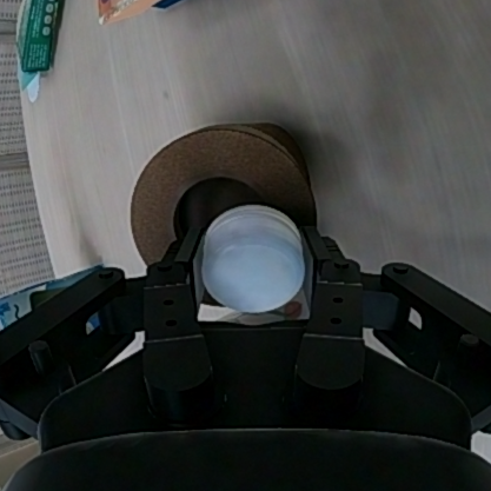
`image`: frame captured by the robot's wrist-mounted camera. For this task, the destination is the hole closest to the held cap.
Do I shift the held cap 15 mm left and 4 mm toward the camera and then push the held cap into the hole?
No. Tilt the held cap's rear end 3.4° left and 12.8° toward the camera, pivoting on its leading end. Then make that move, and guide it straight in.
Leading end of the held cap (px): [252, 247]
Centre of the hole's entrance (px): [221, 225]
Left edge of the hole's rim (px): [173, 217]
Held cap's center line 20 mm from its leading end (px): [253, 277]
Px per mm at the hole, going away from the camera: 2.1
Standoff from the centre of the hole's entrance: 9 mm
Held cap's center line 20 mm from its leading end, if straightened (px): [252, 267]
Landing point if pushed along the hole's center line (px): [252, 239]
